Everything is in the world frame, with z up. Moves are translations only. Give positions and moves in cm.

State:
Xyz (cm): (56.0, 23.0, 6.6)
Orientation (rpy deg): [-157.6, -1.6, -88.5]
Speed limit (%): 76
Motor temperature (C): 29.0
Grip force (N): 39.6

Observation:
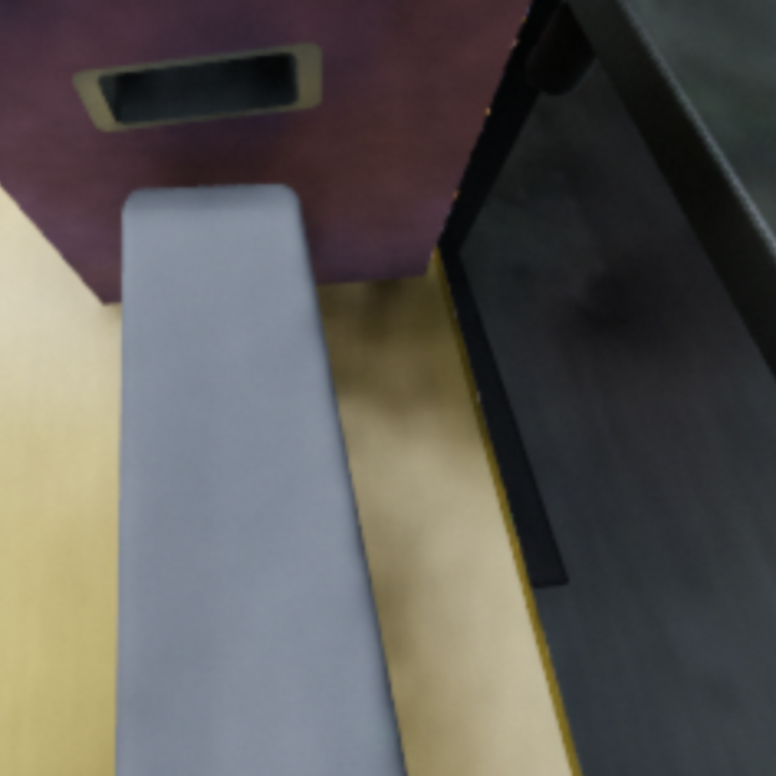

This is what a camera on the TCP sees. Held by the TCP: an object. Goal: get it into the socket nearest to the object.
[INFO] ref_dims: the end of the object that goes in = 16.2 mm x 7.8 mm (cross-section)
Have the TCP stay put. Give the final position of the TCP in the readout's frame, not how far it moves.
(56.0, 23.0, 6.6)
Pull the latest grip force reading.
39.6 N
